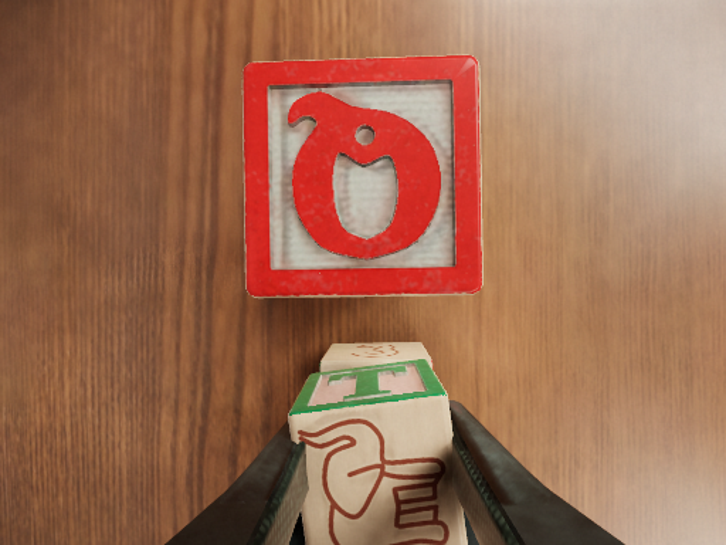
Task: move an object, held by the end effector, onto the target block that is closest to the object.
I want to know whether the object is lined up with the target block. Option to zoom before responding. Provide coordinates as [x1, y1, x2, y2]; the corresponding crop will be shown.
[280, 310, 510, 540]
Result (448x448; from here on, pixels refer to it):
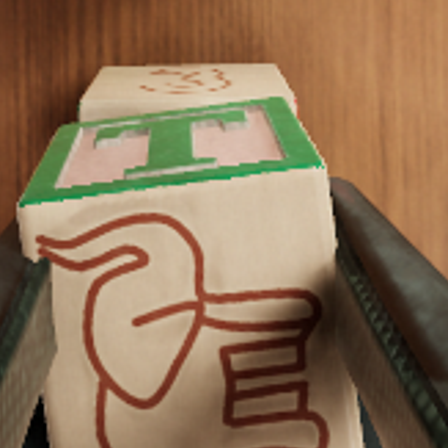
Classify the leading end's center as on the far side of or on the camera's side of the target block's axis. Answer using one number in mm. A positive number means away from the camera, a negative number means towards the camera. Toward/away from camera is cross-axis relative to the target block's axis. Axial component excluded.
-0.1
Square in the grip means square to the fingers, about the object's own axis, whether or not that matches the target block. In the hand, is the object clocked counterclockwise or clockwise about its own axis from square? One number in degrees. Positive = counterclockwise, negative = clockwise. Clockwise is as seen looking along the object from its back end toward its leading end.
5
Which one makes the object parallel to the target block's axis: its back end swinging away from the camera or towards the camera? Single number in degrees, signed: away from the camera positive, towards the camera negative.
-1
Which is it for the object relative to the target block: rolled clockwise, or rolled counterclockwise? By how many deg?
6° counterclockwise
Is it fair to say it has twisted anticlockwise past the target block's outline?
Yes
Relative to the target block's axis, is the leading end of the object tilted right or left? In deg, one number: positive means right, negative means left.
-1
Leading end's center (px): x=186, y=224
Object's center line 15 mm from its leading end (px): x=188, y=275
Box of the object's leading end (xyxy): [57, 93, 315, 354]
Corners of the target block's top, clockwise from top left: x=75, y=101, x=298, y=97, x=304, y=319, x=80, y=320
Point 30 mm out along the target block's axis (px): x=187, y=311
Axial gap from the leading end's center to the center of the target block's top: 6.0 mm
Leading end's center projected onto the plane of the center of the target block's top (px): x=187, y=208
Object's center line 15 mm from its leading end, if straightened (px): x=185, y=272
